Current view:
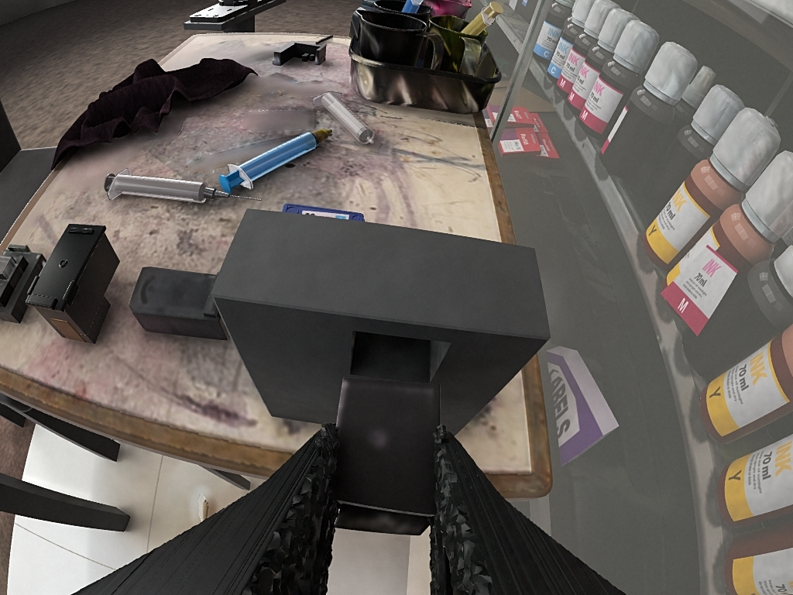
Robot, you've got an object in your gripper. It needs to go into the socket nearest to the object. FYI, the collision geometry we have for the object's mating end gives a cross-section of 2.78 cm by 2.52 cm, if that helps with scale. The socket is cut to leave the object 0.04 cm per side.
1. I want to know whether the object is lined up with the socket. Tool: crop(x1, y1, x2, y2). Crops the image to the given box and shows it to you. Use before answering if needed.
crop(250, 250, 560, 560)
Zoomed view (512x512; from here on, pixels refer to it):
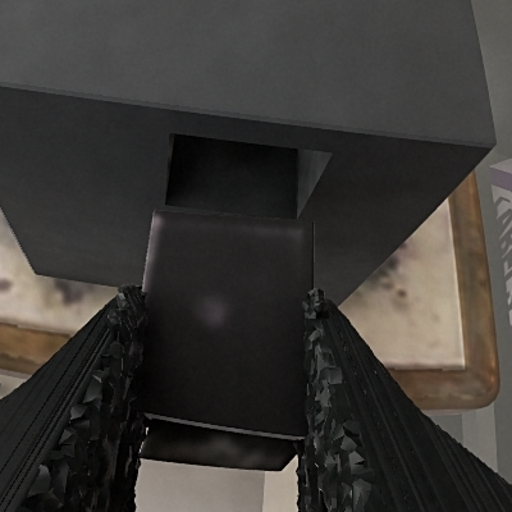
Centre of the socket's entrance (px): [240, 182]
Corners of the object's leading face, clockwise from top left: [153, 207], [314, 219], [300, 272], [172, 262]
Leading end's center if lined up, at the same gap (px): [236, 240]
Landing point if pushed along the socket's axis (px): [239, 186]
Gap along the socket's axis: 11.0 mm

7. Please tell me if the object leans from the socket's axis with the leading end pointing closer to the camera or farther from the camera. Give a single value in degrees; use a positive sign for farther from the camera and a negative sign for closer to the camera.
-1
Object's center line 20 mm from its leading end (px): [224, 359]
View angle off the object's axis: 71°
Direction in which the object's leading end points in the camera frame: [0.08, -0.83, 0.56]
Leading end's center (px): [234, 244]

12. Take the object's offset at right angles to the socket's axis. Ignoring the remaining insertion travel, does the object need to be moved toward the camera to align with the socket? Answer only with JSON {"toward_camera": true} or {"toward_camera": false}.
{"toward_camera": true}

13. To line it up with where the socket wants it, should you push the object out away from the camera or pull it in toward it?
Pull in

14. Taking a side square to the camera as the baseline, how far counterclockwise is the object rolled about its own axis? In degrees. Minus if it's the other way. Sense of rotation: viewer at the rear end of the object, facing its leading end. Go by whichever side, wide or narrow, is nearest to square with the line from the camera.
3

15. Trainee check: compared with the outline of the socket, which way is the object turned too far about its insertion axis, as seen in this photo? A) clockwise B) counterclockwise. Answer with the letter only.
B

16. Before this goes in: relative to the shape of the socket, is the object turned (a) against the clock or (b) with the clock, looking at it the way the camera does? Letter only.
a
